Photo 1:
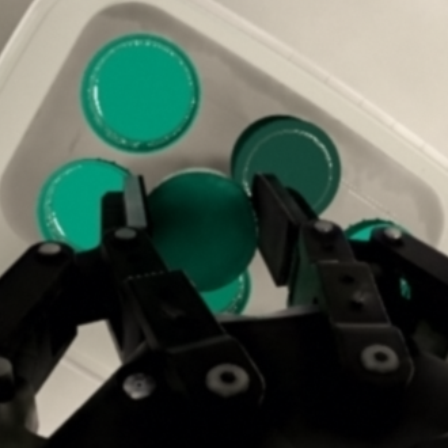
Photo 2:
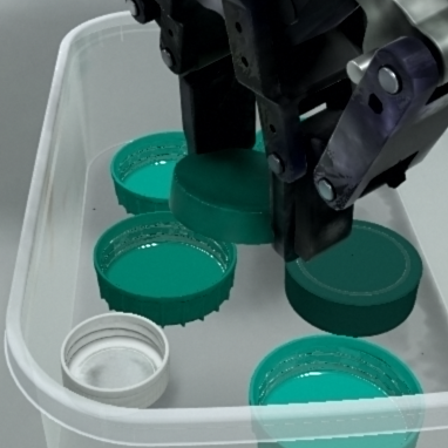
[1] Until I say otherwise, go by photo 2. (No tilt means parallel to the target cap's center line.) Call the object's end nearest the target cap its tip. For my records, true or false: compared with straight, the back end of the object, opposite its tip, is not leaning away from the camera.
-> False

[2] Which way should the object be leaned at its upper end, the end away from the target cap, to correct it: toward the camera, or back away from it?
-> Toward the camera

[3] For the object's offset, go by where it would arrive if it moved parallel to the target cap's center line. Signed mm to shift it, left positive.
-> 21.2 mm

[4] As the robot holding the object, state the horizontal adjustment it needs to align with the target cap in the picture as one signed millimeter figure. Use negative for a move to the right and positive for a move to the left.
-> +21.2 mm

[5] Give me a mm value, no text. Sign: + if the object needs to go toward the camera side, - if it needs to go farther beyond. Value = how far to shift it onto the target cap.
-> 15.0

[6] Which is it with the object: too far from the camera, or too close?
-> Too far from the camera, 15.0 mm.

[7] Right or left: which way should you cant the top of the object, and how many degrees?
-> Left, 6 degrees
